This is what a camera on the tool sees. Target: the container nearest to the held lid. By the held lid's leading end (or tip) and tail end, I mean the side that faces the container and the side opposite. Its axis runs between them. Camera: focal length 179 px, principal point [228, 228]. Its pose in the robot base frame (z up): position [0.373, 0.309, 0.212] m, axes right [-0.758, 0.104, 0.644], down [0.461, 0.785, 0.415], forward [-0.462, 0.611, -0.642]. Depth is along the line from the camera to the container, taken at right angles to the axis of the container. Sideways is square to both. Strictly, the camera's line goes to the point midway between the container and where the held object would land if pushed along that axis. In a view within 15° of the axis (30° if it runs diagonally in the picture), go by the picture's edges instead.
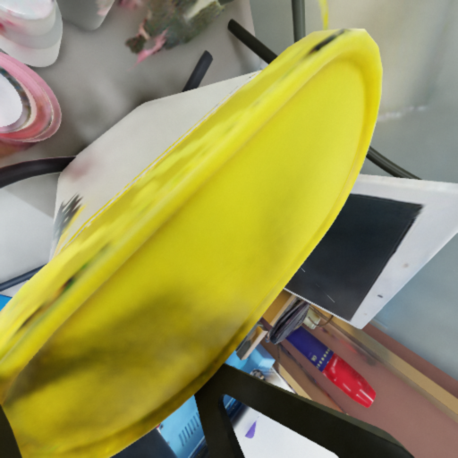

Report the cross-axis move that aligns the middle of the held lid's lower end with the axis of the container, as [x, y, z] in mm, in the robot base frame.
[-8.0, 2.4, 0.0]

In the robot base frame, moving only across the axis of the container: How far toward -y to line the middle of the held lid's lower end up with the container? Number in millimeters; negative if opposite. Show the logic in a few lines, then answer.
Move toward the bottom of the picture ≈ -4.8 mm, along [0.79, 0.62, 0.00]
Move further from the camera ≈ 6.9 mm, along [-0.62, 0.79, 0.00]
y: -4.8 × 0.62 + 6.9 × 0.79 = 2.5 mm
Answer: -2.5

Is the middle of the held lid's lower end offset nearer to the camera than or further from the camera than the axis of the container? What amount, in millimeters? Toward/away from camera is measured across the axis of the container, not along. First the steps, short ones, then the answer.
Leading end at [243, 241], container at [221, 215]
Gap along the axis ≈ 24.5 mm
Pushed straight on, it lands at [208, 218]
Its miss has a component of 9.8 px nearer to the camera
Scale that way ≈ 1.42 px/mm
Offset = 9.8 / 1.42 = 6.9 mm
Answer: 6.9 mm nearer

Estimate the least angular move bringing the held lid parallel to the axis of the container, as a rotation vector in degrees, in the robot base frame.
[1, -1, 0]

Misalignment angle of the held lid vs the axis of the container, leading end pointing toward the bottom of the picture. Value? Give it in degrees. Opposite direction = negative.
-1

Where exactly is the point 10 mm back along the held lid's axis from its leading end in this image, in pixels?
[261, 254]

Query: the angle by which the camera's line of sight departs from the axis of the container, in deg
46

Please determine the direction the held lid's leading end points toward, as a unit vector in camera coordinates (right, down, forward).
[-0.64, -0.43, 0.64]
